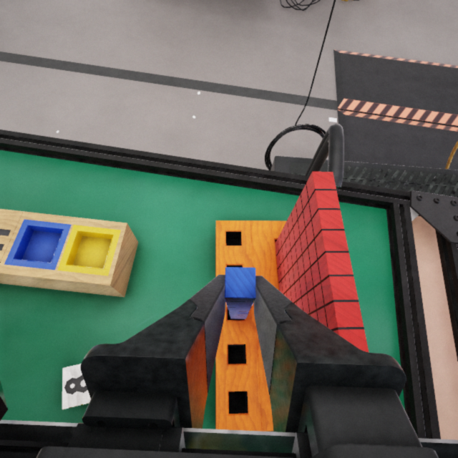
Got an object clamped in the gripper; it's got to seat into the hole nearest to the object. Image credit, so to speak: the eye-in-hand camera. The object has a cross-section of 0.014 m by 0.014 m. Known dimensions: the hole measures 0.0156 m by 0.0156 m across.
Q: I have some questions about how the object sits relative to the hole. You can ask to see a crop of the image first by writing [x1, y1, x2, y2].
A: [180, 260, 280, 360]
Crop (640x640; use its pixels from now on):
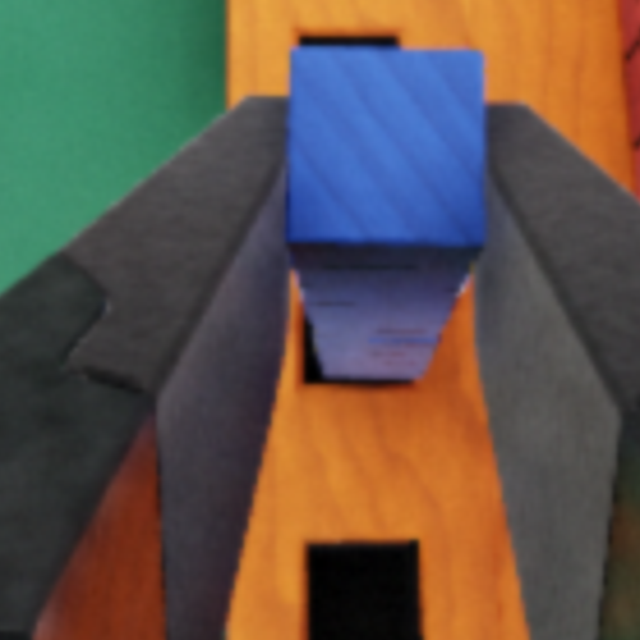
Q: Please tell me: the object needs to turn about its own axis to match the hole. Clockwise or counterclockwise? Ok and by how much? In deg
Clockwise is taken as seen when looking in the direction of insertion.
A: Counterclockwise, 2°
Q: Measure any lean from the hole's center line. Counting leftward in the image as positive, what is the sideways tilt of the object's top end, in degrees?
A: 4°
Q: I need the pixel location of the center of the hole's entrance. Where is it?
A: (357, 327)
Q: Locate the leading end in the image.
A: (373, 325)
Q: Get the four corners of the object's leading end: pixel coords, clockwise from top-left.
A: (324, 273), (424, 276), (423, 379), (322, 376)
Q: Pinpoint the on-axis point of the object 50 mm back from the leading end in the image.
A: (376, 285)
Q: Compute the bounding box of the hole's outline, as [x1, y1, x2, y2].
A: [298, 268, 417, 387]
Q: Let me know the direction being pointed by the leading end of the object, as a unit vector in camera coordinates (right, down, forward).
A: [0.02, 0.35, 0.94]
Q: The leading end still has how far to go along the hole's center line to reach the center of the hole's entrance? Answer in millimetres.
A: Hard to tell from nearly end-on: probably 0 to 26 mm. A side view would settle it.
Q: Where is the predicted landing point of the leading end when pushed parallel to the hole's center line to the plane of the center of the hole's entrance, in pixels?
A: (371, 329)
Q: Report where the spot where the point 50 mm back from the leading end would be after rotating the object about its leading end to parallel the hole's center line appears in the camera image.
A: (409, 252)
